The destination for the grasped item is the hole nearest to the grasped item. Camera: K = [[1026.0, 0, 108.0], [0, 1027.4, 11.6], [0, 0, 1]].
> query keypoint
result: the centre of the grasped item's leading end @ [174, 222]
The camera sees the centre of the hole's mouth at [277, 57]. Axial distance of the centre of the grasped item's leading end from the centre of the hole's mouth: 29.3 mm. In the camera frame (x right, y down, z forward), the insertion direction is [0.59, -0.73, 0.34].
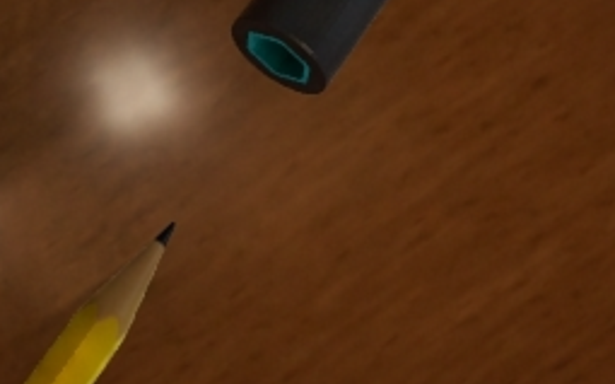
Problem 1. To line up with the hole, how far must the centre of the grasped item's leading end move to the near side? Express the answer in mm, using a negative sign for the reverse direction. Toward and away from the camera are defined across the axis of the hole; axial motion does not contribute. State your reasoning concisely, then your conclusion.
Leading end at [174, 222], hole at [277, 57]
Gap along the axis ≈ 29.3 mm
Pushed straight in, it lands at [280, 74]
Its miss has a component of 12.1 px to the far side
Scale that way ≈ 2.53 px/mm
Offset = 12.1 / 2.53 = 4.8 mm
So: 4.8

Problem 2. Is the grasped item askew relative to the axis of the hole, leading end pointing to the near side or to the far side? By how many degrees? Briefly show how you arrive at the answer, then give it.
If it were straight, the grasped item would be seen about 77° from end-on
It's seen about 67° from end-on
Its back end leans 77 - 67 = 10° to the near side, so its leading end points to the far side
So: Far side, 10°

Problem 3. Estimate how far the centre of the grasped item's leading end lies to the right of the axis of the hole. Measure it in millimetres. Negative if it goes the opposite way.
1.9
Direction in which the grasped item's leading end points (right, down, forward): [0.57, -0.65, 0.50]
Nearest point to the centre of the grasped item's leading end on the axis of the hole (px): [168, 208]
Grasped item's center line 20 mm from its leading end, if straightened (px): [94, 334]
